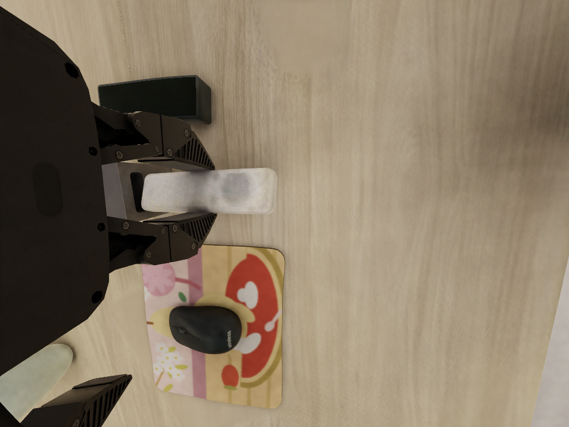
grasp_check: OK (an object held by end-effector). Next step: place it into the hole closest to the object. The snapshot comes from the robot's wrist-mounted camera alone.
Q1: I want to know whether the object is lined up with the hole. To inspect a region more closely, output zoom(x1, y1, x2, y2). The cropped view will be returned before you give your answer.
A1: zoom(90, 100, 270, 280)
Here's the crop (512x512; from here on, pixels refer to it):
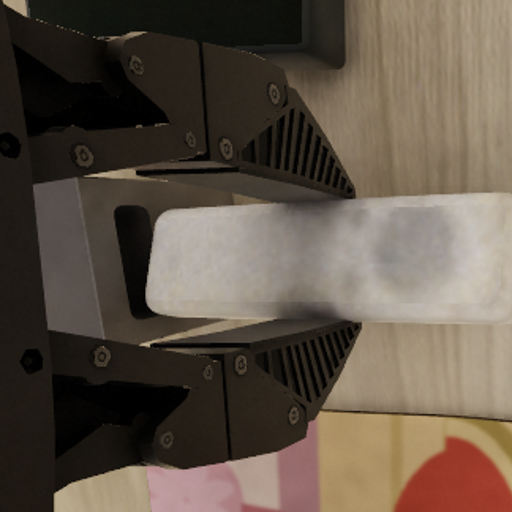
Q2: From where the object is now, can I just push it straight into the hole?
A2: No. Swing the object's rear end 12° further from the camera, pivoting on its leading end. Turn it 19° anticlockwise, as seen from its rear end. Move the object 5.4 mm nearer to the camera. Then slide it straight in.
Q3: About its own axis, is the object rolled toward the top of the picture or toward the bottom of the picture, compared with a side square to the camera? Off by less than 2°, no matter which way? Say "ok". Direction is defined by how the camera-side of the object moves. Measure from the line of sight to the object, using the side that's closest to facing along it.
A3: up
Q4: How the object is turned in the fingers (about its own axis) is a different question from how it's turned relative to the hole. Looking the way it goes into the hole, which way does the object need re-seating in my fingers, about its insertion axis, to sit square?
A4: Counterclockwise
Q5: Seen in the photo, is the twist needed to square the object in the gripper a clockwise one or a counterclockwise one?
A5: It's a counterclockwise twist.
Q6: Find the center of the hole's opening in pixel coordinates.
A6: (139, 262)
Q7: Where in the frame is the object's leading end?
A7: (161, 263)
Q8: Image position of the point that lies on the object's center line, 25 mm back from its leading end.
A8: (212, 262)
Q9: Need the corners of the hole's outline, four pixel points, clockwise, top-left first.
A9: (112, 205), (147, 205), (164, 314), (131, 322)
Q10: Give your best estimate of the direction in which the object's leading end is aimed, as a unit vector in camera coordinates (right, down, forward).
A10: [-0.95, -0.02, 0.32]
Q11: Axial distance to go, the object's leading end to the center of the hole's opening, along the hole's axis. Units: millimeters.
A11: 4.2 mm
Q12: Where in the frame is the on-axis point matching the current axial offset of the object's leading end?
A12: (150, 262)
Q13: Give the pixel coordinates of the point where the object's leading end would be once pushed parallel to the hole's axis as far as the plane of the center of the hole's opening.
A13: (151, 263)
